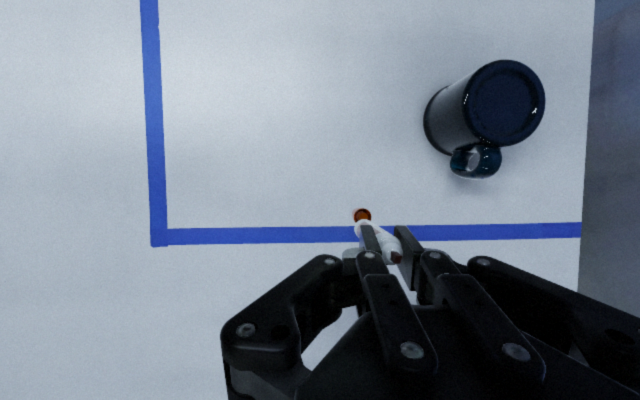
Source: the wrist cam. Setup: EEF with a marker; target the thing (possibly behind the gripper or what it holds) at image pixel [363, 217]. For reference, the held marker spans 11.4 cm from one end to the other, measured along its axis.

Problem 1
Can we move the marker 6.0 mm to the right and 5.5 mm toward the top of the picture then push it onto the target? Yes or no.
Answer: No. Swing the marker's rear end 3.9° to the right and 2.7° toward the bottom of the picture, pivoting on its leading end. Then make that move, and push it straight on.
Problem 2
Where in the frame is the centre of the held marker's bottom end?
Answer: x=364, y=228
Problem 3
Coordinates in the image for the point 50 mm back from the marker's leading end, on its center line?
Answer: x=374, y=238
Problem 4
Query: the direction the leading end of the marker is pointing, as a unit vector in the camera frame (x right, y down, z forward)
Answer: [0.02, -0.03, 1.00]
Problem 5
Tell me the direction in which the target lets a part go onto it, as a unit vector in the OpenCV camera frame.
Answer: [-0.05, -0.07, 1.00]
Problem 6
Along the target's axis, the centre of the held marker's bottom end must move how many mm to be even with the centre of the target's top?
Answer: Unclear when looking along the axis: roughly 24 to 52 mm. A side view would settle it.
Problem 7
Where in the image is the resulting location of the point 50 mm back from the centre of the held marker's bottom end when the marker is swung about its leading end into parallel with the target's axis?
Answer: x=379, y=241
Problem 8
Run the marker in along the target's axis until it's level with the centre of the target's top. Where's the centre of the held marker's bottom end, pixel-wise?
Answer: x=357, y=223
